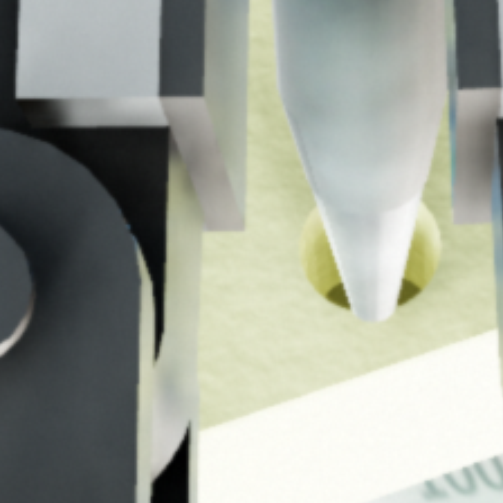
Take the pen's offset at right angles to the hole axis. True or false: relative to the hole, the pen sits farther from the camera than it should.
False
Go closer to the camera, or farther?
Farther.
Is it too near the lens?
Yes
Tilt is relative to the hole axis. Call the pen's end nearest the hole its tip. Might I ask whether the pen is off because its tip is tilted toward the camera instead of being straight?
Yes
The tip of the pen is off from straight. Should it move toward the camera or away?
away
